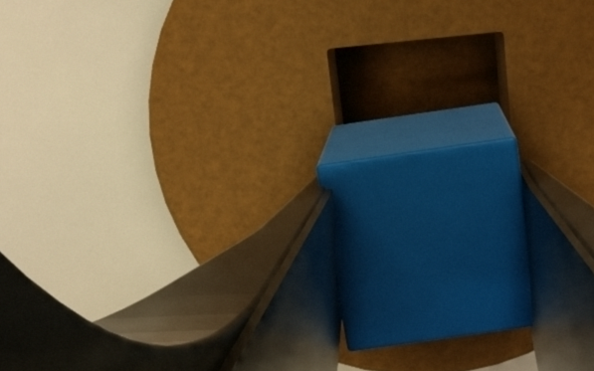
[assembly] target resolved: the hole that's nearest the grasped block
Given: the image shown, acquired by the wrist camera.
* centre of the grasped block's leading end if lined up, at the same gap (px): x=423, y=127
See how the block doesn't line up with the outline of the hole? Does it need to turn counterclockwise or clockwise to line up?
clockwise
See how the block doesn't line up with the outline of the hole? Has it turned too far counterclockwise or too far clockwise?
counterclockwise
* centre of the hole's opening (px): x=423, y=126
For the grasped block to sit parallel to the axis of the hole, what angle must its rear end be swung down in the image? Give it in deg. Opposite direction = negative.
1
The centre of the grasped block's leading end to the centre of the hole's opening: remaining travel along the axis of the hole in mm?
Can't tell exactly from nearly end-on: roughly 0 to 10 mm. A side view would settle it.
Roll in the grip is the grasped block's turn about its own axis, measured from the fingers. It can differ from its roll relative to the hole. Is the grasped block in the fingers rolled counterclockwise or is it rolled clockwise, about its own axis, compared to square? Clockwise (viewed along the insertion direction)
counterclockwise
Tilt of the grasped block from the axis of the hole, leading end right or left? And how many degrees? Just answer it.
right, 1°
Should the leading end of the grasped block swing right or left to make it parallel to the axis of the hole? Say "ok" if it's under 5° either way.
ok
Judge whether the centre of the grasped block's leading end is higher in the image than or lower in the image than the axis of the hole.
lower
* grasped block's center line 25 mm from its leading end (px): x=429, y=240
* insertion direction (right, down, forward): [-0.03, -0.22, 0.97]
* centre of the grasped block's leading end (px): x=426, y=194
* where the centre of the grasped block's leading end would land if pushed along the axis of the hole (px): x=426, y=193
